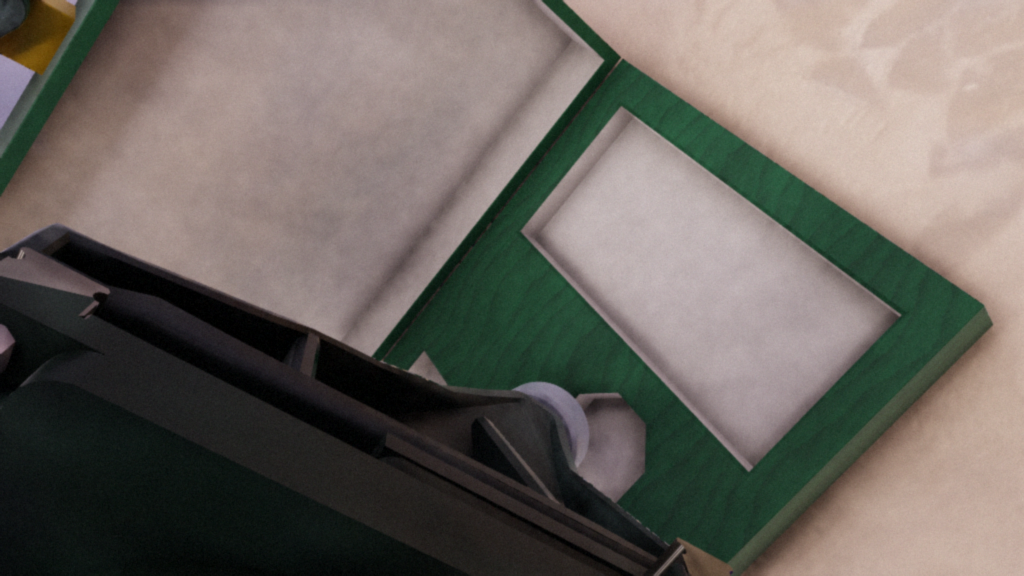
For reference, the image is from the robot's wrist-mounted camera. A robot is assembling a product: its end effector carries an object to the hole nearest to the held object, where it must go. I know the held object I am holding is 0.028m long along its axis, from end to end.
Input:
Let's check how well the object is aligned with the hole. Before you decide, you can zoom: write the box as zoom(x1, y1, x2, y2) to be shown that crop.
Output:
zoom(490, 280, 740, 530)
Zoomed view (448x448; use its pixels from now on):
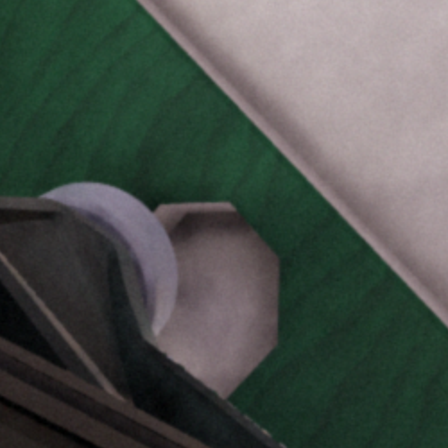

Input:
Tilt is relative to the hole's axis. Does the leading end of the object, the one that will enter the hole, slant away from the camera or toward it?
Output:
away

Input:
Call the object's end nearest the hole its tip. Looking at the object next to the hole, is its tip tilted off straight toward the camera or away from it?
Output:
Its tip is tilted off away from the camera.

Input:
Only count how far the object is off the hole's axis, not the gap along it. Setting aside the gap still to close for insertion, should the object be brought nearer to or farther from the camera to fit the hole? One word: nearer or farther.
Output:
nearer

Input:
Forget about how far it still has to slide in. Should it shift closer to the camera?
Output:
Yes

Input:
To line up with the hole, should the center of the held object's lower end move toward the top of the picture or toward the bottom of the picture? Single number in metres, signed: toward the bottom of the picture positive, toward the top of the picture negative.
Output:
+0.0014

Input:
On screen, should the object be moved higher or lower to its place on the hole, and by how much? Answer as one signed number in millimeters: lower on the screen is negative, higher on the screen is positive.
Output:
-1.4 mm

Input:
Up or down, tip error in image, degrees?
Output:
Up 18°

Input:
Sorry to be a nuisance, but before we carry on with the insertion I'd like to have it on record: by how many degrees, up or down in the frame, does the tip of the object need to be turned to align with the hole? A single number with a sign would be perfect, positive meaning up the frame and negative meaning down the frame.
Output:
-18°

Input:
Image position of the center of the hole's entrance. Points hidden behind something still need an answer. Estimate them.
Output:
(186, 299)

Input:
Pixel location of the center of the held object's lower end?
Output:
(94, 268)

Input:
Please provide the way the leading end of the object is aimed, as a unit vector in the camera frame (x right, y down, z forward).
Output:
[0.37, -0.07, 0.93]

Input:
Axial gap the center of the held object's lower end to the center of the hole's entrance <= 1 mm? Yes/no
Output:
no

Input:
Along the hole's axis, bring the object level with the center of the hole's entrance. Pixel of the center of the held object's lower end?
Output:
(137, 278)

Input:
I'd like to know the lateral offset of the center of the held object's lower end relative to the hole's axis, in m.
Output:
0.0095 m
